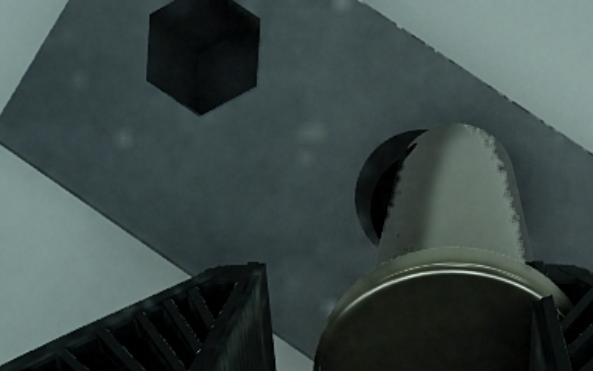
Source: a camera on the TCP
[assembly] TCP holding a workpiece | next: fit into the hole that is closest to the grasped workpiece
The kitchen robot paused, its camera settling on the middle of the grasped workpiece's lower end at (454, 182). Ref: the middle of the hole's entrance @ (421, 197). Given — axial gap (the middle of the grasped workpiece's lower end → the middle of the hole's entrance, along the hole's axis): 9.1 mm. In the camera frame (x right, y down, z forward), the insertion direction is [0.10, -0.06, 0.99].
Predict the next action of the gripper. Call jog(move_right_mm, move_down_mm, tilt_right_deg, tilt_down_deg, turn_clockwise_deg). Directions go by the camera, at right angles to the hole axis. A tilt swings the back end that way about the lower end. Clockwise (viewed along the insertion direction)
jog(-5.8, 1.7, 0, -24, 0)
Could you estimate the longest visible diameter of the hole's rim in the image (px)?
135 px
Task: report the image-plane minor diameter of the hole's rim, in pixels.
133 px
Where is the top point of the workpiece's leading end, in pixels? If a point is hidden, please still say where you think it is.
(454, 122)
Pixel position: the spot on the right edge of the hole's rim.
(488, 196)
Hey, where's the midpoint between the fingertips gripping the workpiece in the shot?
(452, 369)
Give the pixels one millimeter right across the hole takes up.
5.6
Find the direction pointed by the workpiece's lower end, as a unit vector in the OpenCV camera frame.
[0.09, -0.45, 0.89]
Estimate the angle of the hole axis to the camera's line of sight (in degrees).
6 deg
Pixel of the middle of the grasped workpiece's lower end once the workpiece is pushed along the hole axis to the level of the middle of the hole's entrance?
(454, 187)
